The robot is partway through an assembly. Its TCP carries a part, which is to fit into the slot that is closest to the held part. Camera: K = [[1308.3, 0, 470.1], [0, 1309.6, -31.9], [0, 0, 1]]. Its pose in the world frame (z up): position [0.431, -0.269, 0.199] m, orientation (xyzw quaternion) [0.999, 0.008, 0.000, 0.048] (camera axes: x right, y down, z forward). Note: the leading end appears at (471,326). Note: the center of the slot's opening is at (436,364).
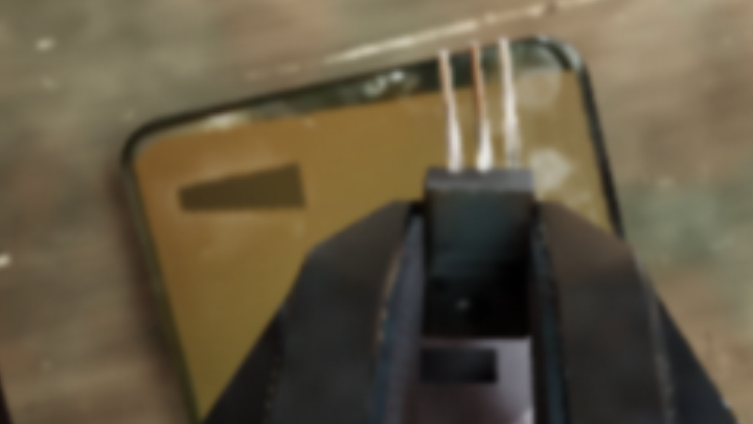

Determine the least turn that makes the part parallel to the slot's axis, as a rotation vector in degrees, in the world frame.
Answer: [6, 0, -1]
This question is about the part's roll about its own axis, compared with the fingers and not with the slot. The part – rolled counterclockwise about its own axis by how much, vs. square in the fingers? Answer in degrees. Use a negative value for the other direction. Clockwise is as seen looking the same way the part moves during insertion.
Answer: -1
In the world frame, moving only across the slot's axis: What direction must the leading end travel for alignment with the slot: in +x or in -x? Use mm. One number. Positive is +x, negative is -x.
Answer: -3.6
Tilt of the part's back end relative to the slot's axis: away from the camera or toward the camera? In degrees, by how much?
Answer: 6 degrees away
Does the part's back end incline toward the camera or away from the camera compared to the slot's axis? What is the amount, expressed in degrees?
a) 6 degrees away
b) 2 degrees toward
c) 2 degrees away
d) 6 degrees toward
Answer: a
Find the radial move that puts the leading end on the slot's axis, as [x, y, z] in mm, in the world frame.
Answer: [-3.6, -0.1, 0.2]
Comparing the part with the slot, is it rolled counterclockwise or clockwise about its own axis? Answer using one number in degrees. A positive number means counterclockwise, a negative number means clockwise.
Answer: -2
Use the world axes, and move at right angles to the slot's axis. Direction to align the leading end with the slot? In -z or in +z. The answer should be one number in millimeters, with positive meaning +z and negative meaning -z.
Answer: +0.2
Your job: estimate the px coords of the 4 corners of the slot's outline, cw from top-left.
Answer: (377,346), (497,348), (497,383), (374,381)
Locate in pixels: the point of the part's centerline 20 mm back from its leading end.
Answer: (472,151)
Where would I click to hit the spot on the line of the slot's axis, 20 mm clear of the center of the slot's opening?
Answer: (437,208)
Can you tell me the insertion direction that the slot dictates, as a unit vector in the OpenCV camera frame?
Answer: [-0.01, 0.90, 0.44]
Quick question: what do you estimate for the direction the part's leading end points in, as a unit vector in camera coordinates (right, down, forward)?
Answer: [-0.01, 0.94, 0.34]
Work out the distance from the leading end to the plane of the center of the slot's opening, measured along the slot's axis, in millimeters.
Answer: 5.1
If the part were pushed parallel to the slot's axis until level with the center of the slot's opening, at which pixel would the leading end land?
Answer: (471,363)
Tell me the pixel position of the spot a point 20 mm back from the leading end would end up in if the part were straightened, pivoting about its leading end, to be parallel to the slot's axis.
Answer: (474,164)
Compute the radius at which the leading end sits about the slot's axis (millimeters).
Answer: 3.6
